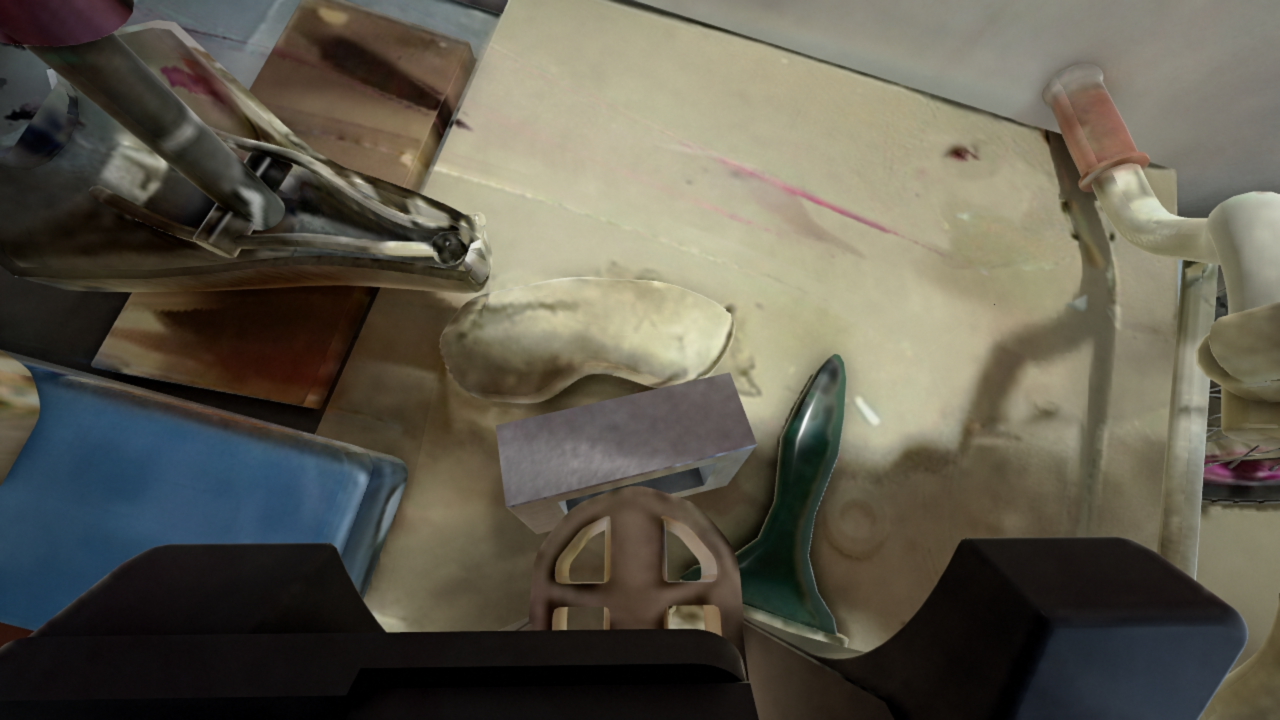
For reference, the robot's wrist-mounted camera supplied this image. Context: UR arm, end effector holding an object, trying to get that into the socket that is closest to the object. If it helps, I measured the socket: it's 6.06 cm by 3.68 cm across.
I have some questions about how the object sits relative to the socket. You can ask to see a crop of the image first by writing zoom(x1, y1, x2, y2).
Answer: zoom(380, 280, 820, 720)
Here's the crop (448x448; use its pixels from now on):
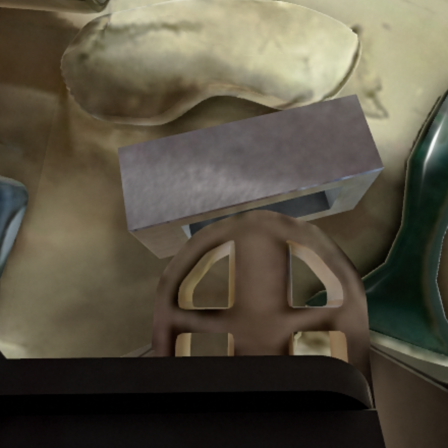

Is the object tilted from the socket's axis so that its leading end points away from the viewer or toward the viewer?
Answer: toward

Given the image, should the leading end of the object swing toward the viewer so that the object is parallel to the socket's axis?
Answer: no

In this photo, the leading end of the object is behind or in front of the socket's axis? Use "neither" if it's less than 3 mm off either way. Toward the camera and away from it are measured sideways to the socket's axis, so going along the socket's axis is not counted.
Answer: in front

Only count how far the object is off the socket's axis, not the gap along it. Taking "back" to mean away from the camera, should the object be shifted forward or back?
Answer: back

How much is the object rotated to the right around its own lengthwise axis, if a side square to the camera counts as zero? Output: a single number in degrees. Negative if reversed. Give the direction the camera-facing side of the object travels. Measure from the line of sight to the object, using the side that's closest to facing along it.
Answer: 0

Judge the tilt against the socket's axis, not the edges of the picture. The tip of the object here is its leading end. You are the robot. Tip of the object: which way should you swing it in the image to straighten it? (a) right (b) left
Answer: b

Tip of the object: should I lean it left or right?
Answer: Left.
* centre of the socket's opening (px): (263, 216)
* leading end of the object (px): (259, 218)
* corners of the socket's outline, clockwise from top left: (181, 226), (343, 185), (330, 209), (192, 244)
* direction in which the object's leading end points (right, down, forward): [-0.01, -0.91, 0.41]
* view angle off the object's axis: 81 degrees
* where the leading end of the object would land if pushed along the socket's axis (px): (254, 196)
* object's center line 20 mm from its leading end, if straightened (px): (275, 282)
